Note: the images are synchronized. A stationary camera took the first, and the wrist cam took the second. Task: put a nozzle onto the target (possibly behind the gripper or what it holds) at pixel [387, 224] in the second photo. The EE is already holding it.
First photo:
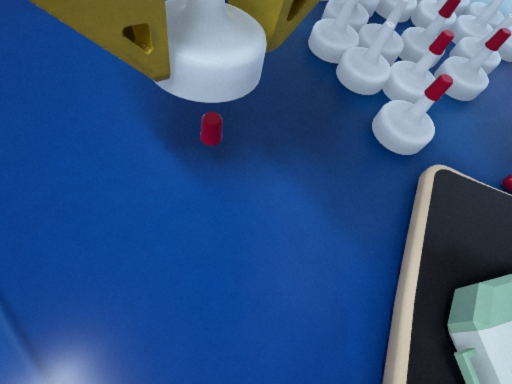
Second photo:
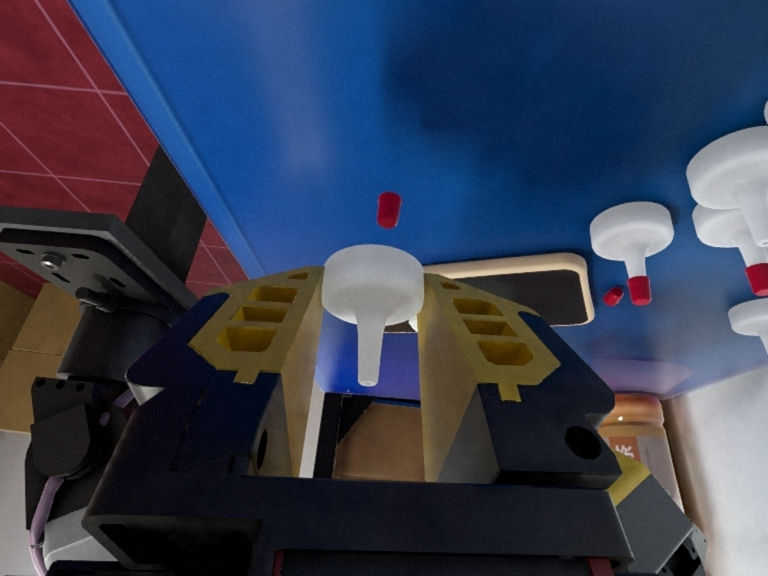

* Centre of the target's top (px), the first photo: (212, 117)
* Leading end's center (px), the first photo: (205, 66)
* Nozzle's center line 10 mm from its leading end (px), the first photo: (206, 30)
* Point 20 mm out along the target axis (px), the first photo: (215, 69)
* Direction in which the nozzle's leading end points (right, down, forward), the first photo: [-0.17, 0.56, 0.81]
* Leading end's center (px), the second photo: (373, 274)
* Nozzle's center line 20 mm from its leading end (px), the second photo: (370, 331)
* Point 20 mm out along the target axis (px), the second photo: (380, 275)
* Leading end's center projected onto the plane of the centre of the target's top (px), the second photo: (380, 220)
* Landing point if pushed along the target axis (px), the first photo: (204, 116)
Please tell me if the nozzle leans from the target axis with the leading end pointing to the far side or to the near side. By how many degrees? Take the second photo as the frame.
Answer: Far side, 5°
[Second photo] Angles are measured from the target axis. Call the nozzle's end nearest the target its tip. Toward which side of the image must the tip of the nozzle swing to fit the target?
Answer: Right
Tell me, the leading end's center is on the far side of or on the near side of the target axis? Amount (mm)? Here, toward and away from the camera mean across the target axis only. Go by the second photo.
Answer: Near side, 1.8 mm
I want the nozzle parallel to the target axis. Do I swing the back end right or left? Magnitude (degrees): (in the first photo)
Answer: 0°
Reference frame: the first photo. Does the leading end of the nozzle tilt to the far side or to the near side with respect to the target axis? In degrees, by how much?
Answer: Near side, 6°
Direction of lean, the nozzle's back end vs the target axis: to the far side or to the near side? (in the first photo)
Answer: Far side
